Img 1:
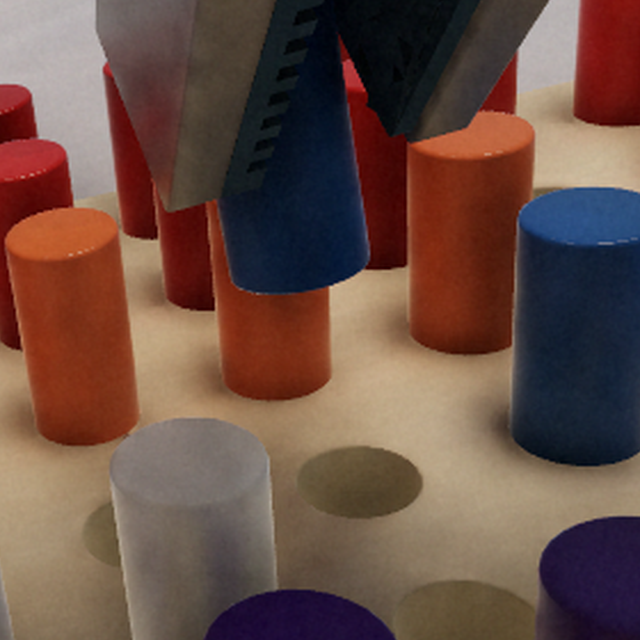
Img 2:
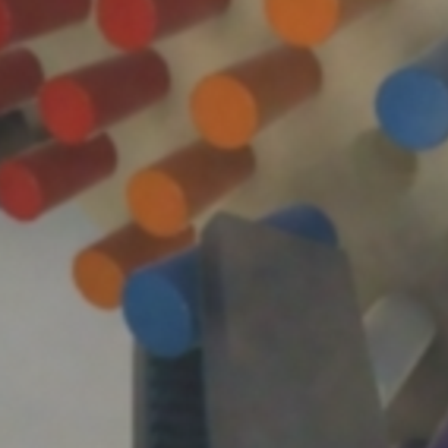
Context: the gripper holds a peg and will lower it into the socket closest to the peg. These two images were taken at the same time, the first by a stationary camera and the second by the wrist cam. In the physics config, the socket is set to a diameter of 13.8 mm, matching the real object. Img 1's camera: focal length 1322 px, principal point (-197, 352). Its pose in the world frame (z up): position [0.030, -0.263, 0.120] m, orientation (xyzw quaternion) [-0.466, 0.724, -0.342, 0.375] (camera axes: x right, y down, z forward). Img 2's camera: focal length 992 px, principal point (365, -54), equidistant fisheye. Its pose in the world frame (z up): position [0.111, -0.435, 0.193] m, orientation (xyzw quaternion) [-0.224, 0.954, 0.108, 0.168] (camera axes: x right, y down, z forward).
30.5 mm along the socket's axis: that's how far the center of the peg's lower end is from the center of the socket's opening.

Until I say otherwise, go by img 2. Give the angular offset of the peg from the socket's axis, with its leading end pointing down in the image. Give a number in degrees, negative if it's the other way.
4
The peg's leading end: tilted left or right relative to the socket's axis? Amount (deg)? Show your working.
Leading end at (307, 239)
30 mm back along its center line: (198, 293)
If it were straight, that would be at (225, 313)
The difference has a component of 28.1 px left
At about 5.77 px/mm, that's 28.1 / 5.77 = 4.9 mm
Its tail end leans asin(4.9 / 30) = 9° that way, so its leading end points right
Answer: Right, 9 degrees
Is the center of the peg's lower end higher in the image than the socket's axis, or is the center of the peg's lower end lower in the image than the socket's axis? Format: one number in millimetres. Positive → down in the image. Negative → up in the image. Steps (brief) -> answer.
Leading end at (307, 239), socket at (384, 160)
Gap along the axis ≈ 30.5 mm
Pushed straight in, it lands at (369, 181)
Its miss has a component of 23.1 px down in the image
Scale that way ≈ 4.54 px/mm
Offset = 23.1 / 4.54 = 5.1 mm
Answer: 5.1
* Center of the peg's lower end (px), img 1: (299, 270)
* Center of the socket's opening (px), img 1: (357, 479)
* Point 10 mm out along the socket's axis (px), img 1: (355, 411)
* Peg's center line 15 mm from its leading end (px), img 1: (277, 138)
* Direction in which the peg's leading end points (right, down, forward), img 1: [0.28, 0.91, 0.32]
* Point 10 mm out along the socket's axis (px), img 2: (365, 177)
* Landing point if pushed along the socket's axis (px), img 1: (310, 493)
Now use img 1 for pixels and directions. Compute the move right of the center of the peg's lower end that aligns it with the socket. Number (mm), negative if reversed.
5.3
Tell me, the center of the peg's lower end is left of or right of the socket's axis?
Left
